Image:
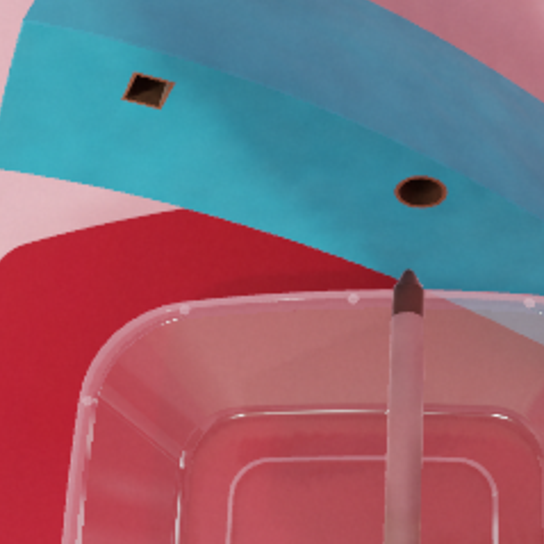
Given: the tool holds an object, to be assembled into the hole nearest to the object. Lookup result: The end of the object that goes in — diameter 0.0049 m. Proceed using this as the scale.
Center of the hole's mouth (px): (420, 192)
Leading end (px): (408, 271)
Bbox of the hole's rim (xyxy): [399, 178, 442, 205]
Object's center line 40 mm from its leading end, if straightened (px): (405, 521)
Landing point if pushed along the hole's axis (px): (409, 167)
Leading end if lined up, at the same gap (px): (420, 294)
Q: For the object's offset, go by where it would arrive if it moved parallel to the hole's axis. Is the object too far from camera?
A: No
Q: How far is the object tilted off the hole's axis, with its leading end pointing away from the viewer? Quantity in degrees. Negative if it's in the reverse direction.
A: 1
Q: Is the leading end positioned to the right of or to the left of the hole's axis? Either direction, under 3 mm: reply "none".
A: none
